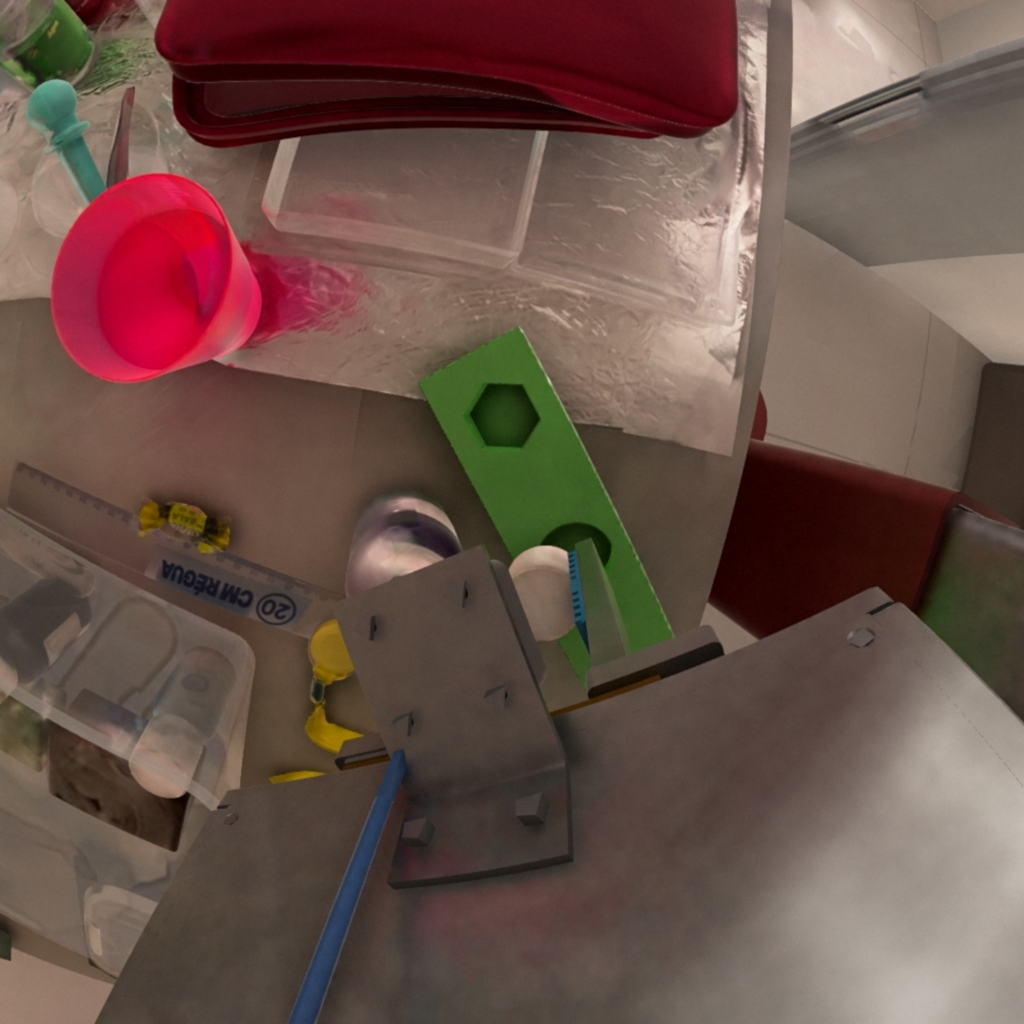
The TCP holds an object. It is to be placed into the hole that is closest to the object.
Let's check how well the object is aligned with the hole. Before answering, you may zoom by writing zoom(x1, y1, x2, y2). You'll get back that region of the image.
zoom(390, 460, 640, 710)
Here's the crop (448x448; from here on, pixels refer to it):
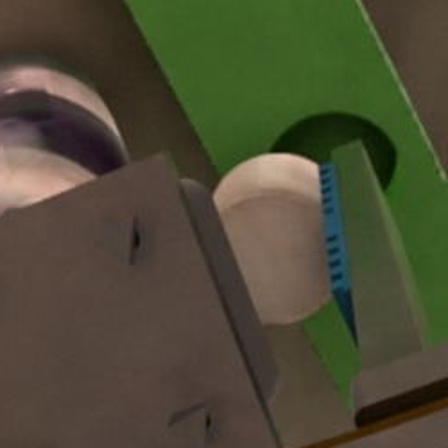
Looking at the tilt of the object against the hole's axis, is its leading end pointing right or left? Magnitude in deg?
1° right
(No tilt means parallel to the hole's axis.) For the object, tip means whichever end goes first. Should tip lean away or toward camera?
toward
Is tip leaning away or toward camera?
away
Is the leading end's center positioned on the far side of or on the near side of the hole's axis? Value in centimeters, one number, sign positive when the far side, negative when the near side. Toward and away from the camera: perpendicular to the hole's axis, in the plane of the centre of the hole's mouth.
0.14
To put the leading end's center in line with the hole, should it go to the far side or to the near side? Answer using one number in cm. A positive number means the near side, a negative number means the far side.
0.14
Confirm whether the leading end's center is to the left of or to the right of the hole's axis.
Left
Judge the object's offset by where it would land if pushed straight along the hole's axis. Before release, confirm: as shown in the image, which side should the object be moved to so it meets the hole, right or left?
Right
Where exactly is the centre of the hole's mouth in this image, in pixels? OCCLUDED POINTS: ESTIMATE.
(332, 177)
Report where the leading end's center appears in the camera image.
(277, 217)
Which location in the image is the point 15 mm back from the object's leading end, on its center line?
(271, 244)
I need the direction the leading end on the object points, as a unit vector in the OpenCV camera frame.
[0.12, -0.20, 0.97]
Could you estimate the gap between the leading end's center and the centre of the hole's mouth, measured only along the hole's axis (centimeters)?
2.32
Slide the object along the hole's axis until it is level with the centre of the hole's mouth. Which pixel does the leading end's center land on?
(282, 180)
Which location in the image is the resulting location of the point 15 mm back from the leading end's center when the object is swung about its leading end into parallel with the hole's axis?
(273, 246)
